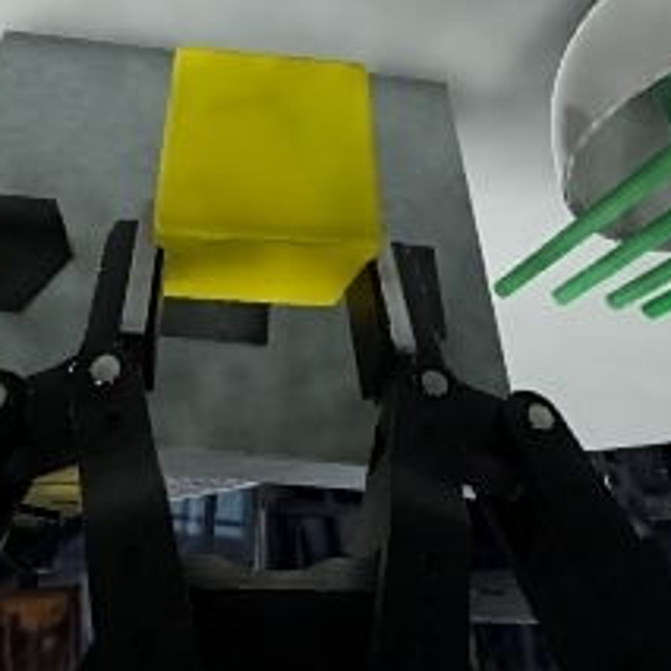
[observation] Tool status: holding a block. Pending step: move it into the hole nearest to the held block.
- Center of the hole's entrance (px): (202, 268)
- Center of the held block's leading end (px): (249, 216)
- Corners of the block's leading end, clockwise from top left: (175, 137), (327, 149), (333, 307), (155, 297)
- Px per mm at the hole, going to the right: 2.7
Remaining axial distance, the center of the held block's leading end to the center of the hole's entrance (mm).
Hard to tell at this size: roughly 44 to 68 mm. A closer look would settle it.
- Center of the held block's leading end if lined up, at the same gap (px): (211, 192)
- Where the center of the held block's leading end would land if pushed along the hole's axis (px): (233, 289)
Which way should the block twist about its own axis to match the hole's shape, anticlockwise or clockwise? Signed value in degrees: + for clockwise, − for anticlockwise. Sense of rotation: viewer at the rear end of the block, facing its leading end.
2
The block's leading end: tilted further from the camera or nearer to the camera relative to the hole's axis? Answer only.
Further
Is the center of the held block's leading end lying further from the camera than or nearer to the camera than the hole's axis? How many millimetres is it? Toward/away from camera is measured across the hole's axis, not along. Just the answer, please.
6.3 mm nearer
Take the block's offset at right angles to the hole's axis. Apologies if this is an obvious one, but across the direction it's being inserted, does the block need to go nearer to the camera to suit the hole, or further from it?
further
